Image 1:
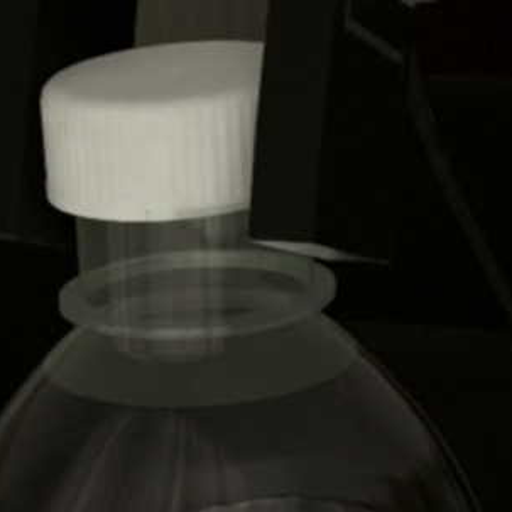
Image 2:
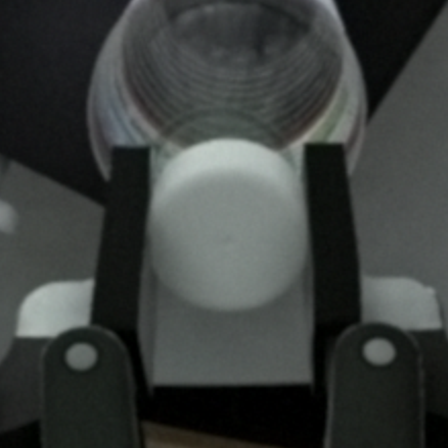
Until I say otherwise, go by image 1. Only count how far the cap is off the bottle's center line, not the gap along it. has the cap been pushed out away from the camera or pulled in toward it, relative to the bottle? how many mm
pushed out away from the camera, 2 mm

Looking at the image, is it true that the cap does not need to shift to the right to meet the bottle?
No

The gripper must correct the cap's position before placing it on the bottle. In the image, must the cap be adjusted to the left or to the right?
To the right

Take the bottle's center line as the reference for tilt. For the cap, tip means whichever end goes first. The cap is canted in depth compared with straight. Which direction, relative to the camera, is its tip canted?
Away from the camera

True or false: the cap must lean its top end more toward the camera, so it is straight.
False
